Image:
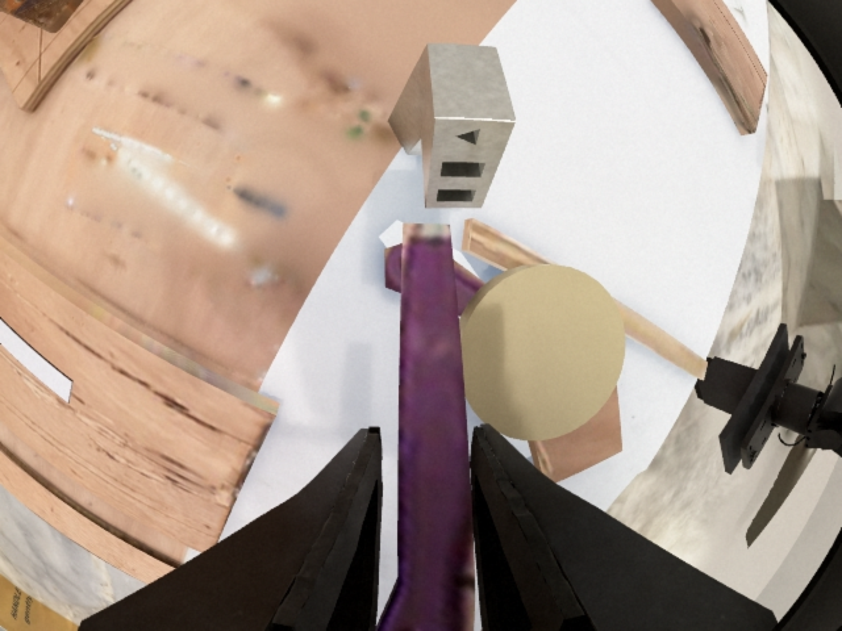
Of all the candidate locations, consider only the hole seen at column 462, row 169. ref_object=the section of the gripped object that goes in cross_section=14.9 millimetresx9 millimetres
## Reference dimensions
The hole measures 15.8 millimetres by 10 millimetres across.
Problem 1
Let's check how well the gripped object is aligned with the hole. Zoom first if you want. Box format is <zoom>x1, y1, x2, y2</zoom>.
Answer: <zoom>230, 90, 620, 480</zoom>
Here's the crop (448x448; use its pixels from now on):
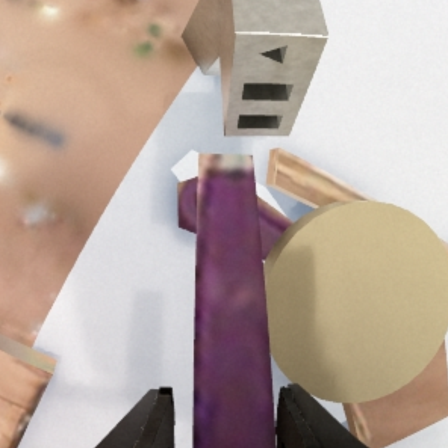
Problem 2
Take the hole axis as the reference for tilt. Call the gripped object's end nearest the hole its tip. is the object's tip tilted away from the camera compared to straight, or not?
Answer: yes
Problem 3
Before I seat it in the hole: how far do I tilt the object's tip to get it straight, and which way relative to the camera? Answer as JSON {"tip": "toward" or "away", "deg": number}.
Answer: {"tip": "toward", "deg": 4}
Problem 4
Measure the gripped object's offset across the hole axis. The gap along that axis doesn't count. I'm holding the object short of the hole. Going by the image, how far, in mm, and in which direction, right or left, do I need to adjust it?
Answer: 13.7 mm, right
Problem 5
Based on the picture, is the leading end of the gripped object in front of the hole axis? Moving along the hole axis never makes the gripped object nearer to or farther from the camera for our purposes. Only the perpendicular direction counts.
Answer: Yes
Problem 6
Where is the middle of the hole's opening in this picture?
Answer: (267, 92)
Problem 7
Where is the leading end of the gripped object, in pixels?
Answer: (225, 160)
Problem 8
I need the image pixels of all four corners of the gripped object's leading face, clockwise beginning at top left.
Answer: (198, 153), (252, 152), (250, 168), (200, 169)
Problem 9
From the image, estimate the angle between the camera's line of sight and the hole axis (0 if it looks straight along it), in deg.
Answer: 56 degrees
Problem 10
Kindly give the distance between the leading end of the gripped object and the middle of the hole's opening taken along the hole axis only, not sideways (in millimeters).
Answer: 30.9 mm
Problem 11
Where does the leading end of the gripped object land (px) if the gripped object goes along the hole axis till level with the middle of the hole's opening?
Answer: (220, 68)
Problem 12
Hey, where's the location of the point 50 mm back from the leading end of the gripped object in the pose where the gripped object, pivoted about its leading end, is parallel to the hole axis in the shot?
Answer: (235, 354)
